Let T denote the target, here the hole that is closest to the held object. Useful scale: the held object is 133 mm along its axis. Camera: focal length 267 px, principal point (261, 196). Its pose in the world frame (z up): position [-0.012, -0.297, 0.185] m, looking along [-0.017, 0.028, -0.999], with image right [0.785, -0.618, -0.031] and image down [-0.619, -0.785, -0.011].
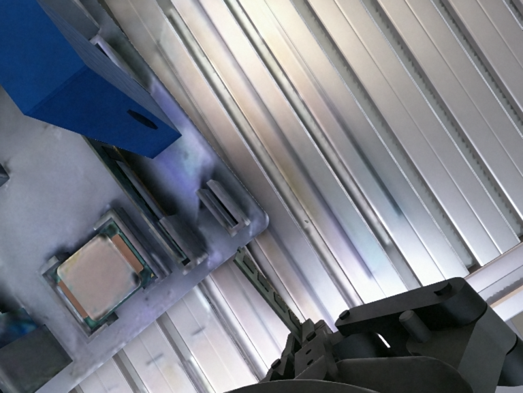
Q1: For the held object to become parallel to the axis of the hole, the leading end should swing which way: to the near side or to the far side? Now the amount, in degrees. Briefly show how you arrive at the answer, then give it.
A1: If it were straight, the held object would be seen about 94° from end-on
It's seen about 98° from end-on
Its tail end leans 98 - 94 = 4° to the far side, so its leading end points to the near side
Answer: 4° to the far side
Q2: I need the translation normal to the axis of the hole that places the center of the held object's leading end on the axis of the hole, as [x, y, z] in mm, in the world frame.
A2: [8.3, 0.0, 19.2]
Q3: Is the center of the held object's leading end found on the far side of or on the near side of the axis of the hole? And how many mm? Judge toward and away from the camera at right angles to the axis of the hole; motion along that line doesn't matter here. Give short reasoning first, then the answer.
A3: Leading end at (236, 252), hole at (144, 120)
Gap along the axis ≈ 82.5 mm
Pushed straight in, it lands at (148, 139)
Its miss has a component of 18.1 px to the far side
Scale that way ≈ 0.88 px/mm
Offset = 18.1 / 0.88 = 20.6 mm
Answer: 20.6 mm to the far side
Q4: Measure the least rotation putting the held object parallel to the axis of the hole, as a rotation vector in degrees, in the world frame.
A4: [-3, 0, -1]
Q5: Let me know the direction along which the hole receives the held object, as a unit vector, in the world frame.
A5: [0.00, 1.00, 0.00]
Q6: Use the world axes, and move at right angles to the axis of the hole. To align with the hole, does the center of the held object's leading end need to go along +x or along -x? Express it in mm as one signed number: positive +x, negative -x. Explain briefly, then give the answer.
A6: Move right ≈ 4.3 mm, along [0.98, 0.00, -0.20]
Move to the far side ≈ -20.5 mm, along [-0.20, 0.00, -0.98]
x: 4.3 × 0.98 + -20.5 × -0.2 = 8.3 mm
Answer: 8.3
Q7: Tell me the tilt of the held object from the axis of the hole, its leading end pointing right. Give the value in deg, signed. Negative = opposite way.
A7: -1
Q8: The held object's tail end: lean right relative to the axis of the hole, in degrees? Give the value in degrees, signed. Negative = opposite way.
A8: 1
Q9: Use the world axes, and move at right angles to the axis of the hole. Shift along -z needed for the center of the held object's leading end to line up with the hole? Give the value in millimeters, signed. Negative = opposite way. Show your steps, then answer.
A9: Move right ≈ 4.3 mm, along [0.98, 0.00, -0.20]
Move to the far side ≈ -20.5 mm, along [-0.20, 0.00, -0.98]
z: 4.3 × -0.2 + -20.5 × -0.98 = 19.2 mm
Answer: -19.2
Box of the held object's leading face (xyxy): [232, 246, 239, 260]
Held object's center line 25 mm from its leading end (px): (264, 286)
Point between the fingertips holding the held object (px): (310, 344)
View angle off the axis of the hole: 62°
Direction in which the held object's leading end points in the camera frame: [-0.63, -0.78, -0.03]
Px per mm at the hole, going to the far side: 1.0
